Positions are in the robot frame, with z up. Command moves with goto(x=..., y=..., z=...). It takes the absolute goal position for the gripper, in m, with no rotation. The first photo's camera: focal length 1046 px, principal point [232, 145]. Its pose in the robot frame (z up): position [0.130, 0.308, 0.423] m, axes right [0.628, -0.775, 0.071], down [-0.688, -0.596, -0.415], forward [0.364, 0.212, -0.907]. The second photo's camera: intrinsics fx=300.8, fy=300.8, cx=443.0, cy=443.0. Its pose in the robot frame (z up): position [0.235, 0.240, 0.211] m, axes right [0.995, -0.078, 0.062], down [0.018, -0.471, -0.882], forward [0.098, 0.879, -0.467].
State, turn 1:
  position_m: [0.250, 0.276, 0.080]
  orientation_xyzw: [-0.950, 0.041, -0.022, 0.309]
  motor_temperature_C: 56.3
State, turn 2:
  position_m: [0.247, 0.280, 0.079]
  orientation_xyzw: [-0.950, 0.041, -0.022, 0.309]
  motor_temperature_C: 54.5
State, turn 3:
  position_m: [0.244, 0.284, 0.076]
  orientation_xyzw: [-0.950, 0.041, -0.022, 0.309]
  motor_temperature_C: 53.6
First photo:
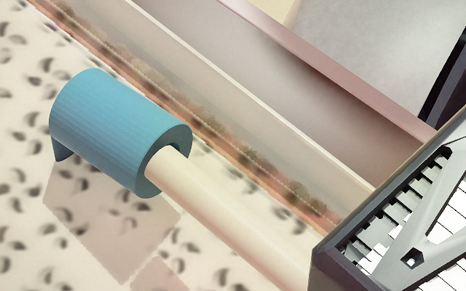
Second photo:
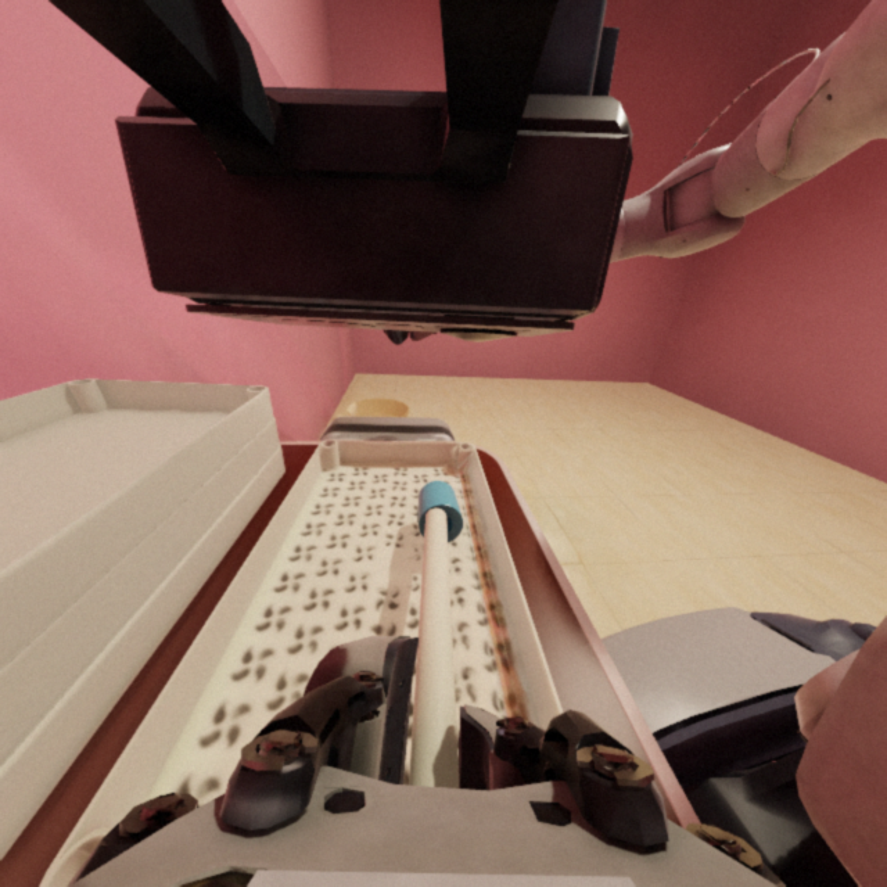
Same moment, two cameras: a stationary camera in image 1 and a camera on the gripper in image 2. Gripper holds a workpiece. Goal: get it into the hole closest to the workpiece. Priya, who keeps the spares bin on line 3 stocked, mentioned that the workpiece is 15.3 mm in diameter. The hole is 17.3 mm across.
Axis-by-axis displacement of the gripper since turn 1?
[-0.006, 0.008, -0.004]

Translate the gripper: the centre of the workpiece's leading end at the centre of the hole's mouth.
goto(x=0.248, y=0.285, z=0.068)
